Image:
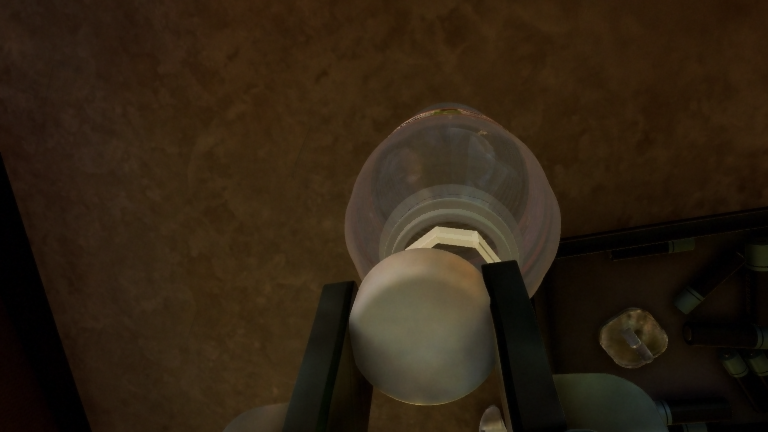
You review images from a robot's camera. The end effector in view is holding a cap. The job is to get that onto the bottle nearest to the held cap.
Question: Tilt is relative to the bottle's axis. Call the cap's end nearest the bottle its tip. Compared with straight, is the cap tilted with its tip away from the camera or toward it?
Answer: It's tilted with its tip away from the camera.
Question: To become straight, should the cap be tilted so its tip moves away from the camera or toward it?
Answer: It should be tilted so its tip moves toward the camera.
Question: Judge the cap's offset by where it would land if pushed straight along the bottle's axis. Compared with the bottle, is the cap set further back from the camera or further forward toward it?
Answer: Further back
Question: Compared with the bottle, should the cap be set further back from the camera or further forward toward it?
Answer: Further forward
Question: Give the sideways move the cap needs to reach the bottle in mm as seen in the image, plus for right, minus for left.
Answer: +5 mm
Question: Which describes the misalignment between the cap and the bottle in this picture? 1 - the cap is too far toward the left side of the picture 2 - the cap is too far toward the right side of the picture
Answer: 1
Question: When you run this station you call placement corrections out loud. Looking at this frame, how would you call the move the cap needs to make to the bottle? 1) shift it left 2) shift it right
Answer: 2
